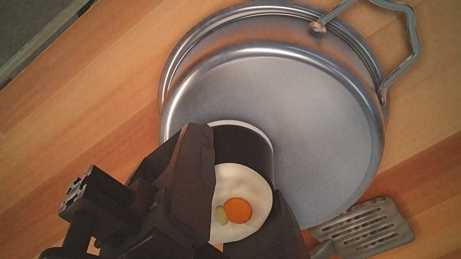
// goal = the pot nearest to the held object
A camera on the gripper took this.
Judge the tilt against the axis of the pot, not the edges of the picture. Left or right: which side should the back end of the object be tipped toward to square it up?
Left
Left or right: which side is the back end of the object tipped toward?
Right
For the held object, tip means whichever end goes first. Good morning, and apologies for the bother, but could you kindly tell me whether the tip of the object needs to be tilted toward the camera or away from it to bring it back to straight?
Away
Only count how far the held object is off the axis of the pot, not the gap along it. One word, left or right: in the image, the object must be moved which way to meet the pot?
right
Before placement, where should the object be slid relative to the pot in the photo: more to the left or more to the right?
It should be slid more to the right.
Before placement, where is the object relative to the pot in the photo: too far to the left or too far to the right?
It's too far to the left.
